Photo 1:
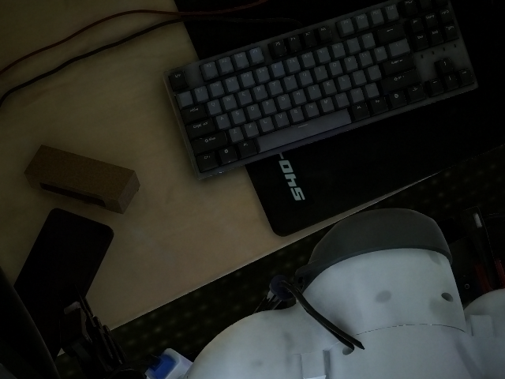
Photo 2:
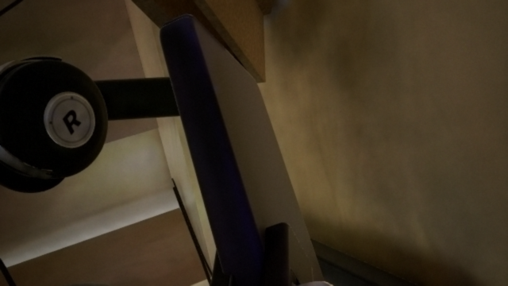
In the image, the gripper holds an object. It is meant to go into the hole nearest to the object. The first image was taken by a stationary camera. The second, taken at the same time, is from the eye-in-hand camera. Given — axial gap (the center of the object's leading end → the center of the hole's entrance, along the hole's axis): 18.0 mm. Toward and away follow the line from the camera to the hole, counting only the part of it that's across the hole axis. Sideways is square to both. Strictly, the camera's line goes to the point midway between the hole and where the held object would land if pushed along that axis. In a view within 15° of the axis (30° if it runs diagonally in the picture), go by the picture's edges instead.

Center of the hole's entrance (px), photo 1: (72, 194)
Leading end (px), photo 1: (84, 217)
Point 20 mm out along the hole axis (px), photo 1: (63, 208)
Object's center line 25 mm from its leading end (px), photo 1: (74, 237)
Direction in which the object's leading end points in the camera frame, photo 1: [0.40, -0.89, 0.23]
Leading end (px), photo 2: (214, 54)
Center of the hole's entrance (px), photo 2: (208, 41)
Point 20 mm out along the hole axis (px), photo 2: (208, 81)
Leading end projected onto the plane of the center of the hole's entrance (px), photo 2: (214, 14)
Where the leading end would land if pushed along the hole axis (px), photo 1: (91, 205)
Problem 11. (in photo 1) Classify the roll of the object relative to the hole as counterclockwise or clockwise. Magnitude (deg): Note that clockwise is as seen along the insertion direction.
1.1° counterclockwise
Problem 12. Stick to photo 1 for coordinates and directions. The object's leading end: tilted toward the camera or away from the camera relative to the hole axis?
Toward
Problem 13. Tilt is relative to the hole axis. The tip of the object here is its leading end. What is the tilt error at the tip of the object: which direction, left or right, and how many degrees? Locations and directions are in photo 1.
Left, 5.2°
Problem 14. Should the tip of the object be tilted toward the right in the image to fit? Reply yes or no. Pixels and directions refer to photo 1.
yes
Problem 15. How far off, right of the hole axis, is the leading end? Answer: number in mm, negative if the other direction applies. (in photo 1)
25
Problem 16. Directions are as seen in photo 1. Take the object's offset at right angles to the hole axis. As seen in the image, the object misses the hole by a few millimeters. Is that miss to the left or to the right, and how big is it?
To the right, 25 mm
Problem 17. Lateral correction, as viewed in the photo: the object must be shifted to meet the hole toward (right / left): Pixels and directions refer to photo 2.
Left
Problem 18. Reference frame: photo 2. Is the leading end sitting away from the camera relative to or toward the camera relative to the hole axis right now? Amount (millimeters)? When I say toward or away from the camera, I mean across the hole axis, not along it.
25 mm toward
